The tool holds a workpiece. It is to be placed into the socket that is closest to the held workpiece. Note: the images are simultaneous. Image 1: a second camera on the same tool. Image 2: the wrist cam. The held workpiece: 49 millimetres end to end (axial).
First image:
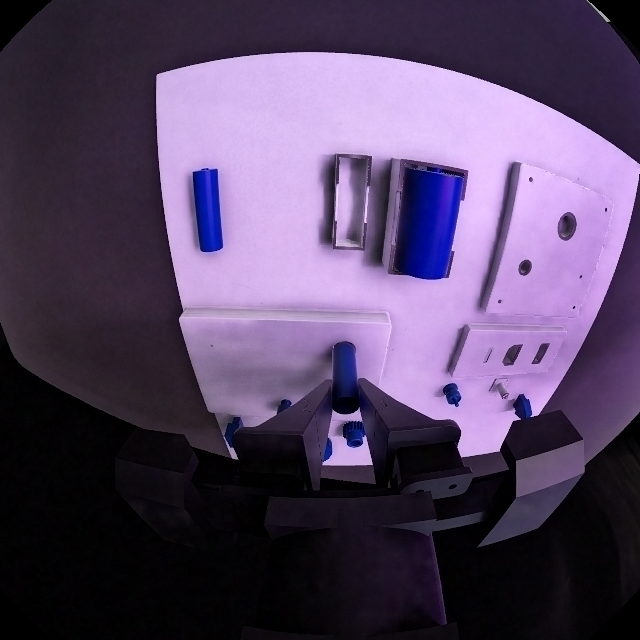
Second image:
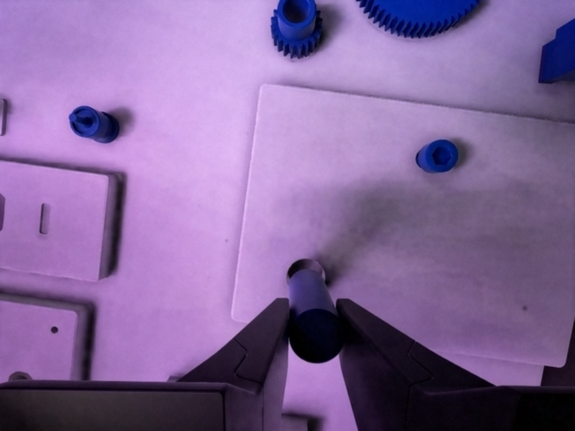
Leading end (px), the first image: (343, 351)
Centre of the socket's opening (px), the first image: (344, 351)
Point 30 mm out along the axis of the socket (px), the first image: (346, 381)
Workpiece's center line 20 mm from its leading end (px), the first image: (344, 371)
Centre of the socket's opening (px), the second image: (305, 277)
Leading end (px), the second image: (306, 286)
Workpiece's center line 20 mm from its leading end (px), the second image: (309, 301)
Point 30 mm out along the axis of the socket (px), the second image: (308, 299)
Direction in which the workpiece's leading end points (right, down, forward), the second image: [0.00, -0.06, 1.00]
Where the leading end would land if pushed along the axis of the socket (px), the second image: (306, 284)
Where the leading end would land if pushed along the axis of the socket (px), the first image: (343, 347)

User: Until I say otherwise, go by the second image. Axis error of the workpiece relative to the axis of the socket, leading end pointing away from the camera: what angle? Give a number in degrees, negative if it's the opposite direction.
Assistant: 0

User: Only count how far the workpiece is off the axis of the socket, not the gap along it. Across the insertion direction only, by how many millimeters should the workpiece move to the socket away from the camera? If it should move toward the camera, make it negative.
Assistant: -3.0 mm

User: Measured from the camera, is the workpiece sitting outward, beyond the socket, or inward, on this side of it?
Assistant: Outward
